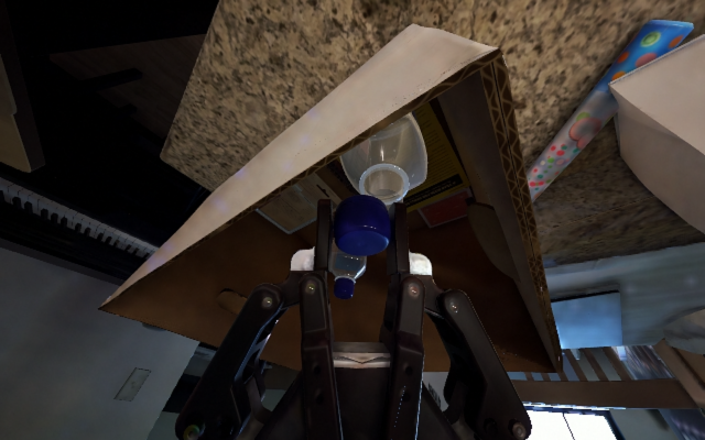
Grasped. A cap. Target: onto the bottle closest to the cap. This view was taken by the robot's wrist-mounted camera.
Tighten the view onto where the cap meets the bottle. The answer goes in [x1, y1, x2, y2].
[300, 140, 430, 270]
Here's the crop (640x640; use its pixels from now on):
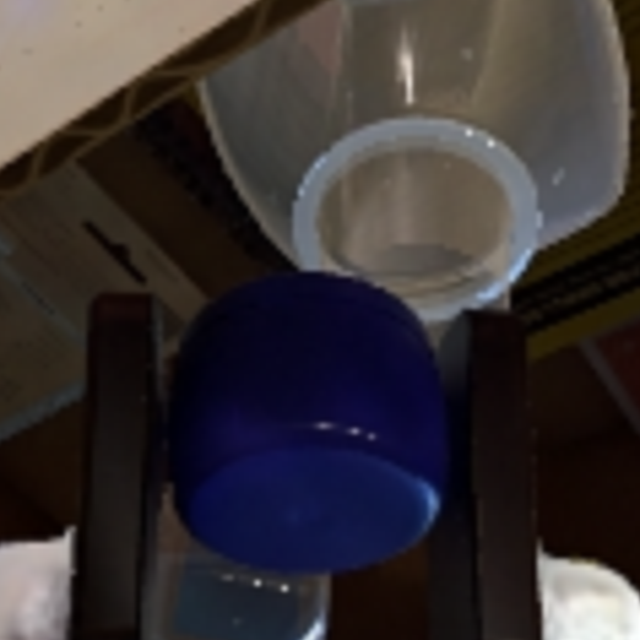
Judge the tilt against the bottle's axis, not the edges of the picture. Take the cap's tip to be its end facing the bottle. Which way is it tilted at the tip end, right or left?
left
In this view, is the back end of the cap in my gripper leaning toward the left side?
No
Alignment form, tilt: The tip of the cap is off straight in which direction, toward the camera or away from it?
The tip is off straight by 6° toward the camera.
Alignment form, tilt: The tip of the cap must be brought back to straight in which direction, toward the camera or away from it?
The tip must be brought back 6° away from the camera.
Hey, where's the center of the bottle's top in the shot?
(413, 319)
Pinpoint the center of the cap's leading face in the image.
(304, 357)
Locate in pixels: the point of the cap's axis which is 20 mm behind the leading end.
(308, 499)
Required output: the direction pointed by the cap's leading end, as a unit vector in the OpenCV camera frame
[0.00, -0.78, 0.62]
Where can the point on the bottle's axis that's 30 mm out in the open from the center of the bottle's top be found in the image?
(414, 512)
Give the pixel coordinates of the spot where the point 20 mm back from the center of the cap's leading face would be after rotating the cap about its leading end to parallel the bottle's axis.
(290, 487)
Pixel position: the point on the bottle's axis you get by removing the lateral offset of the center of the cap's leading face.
(414, 361)
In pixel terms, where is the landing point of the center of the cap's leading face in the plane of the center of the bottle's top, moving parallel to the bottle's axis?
(308, 316)
